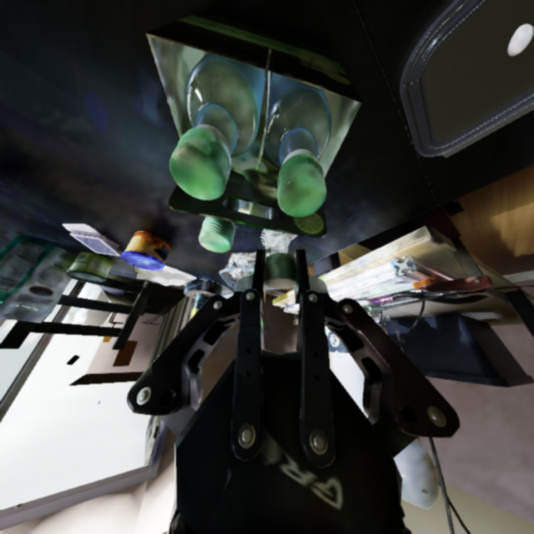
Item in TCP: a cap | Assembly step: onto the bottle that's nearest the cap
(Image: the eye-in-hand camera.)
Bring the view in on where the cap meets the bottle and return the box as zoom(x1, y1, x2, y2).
zoom(230, 210, 330, 310)
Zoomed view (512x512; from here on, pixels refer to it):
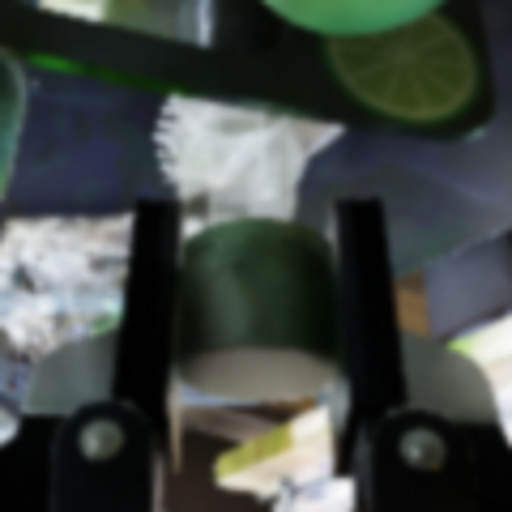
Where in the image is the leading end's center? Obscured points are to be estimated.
(257, 259)
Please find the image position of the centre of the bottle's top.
(234, 215)
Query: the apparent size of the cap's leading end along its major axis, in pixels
158
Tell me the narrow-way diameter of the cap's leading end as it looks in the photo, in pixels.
78
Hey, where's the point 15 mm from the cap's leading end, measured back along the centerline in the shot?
(256, 345)
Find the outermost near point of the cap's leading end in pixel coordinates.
(258, 216)
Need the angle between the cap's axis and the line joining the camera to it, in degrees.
60
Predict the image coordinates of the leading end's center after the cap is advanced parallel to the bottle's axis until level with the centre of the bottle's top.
(257, 209)
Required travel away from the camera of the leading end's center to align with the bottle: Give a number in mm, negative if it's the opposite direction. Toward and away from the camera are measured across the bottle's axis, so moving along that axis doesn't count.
2
